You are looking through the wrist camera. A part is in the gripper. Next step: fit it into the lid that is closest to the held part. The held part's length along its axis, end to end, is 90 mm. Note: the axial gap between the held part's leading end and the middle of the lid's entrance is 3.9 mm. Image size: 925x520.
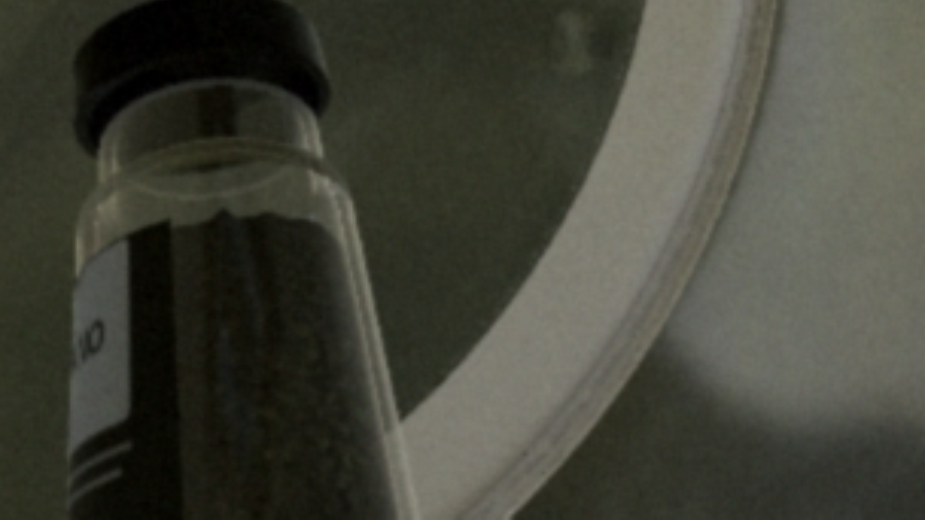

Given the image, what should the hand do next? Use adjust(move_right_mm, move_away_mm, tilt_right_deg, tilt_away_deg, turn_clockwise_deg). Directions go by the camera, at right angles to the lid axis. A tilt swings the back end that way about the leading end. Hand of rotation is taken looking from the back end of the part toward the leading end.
adjust(0.0, -2.4, 3, 6, 0)
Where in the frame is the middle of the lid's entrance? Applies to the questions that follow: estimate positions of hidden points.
(206, 118)
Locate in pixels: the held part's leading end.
(210, 144)
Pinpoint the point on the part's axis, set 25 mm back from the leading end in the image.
(223, 284)
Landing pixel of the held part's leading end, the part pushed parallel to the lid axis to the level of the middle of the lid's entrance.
(207, 124)
